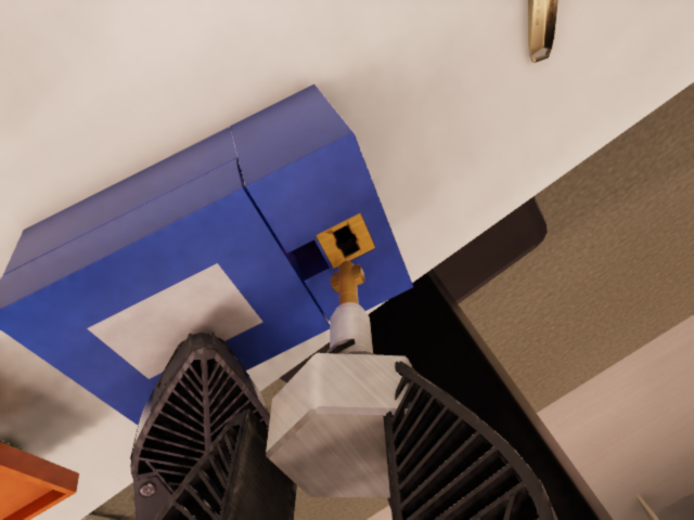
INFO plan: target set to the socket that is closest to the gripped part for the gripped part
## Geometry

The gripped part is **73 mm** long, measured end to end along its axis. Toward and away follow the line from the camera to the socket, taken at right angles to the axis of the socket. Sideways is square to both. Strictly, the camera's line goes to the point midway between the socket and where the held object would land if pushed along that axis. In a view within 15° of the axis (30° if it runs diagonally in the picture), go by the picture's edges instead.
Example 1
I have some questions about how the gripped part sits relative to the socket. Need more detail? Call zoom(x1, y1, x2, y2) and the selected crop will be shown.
zoom(290, 180, 440, 330)
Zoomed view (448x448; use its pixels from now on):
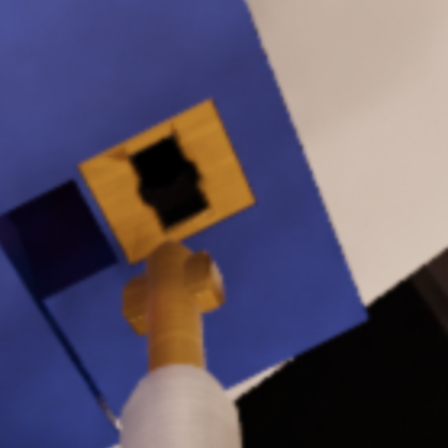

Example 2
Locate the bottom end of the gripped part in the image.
(170, 248)

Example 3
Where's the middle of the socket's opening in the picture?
(170, 185)

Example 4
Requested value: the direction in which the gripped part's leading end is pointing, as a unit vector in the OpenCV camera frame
[-0.03, -0.60, 0.80]

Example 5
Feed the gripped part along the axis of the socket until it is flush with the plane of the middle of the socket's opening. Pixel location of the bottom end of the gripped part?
(147, 202)

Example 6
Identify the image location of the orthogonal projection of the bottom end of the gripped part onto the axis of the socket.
(193, 231)

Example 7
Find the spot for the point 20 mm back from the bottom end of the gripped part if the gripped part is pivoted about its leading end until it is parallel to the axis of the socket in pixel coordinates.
(224, 359)

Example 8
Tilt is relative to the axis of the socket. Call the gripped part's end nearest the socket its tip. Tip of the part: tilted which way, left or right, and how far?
13.7° to the right

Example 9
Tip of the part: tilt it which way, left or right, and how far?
13.7° to the left

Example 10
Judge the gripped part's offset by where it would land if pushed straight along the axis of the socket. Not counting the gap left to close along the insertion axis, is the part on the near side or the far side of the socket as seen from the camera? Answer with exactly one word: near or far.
far

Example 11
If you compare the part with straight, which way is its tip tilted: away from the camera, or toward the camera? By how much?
Away from the camera, 6.3 degrees
